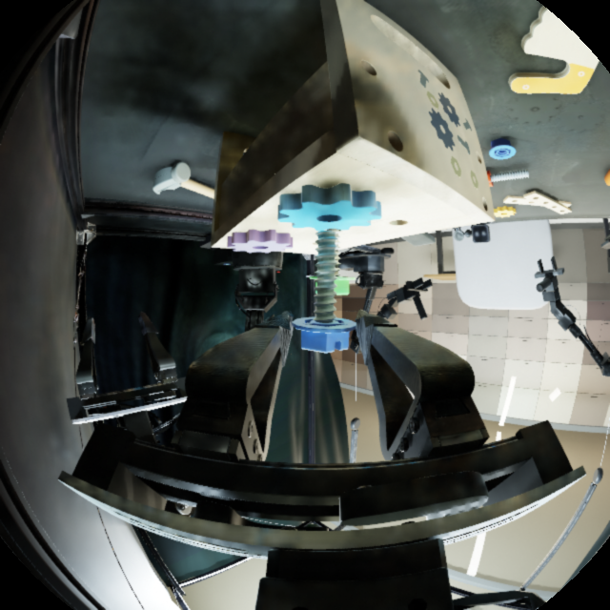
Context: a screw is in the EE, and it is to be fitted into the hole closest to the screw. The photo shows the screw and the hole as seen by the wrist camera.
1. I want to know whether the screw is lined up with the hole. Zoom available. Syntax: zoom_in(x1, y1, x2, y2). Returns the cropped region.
zoom_in(280, 180, 430, 330)
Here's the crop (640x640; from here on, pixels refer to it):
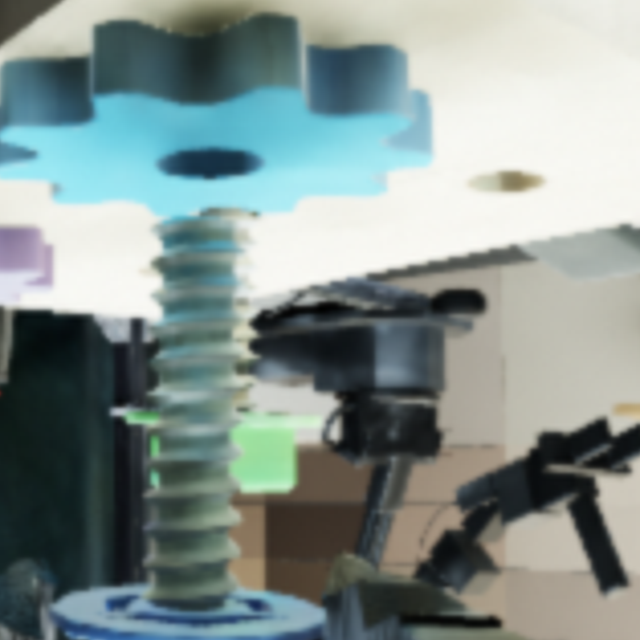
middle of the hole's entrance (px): [210, 165]
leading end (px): [195, 220]
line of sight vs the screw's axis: 81.0°
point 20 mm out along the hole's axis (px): [214, 326]
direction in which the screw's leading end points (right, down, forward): [0.02, -0.99, -0.12]
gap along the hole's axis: 7 mm
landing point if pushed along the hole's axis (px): [194, 165]
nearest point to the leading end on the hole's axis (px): [211, 220]
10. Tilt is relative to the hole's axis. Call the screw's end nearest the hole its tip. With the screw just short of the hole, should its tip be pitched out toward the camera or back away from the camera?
Back away from the camera
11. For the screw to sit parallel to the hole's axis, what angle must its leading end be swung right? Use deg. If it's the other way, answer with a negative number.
-2.2
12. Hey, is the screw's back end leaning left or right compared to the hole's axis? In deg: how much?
2.2° left
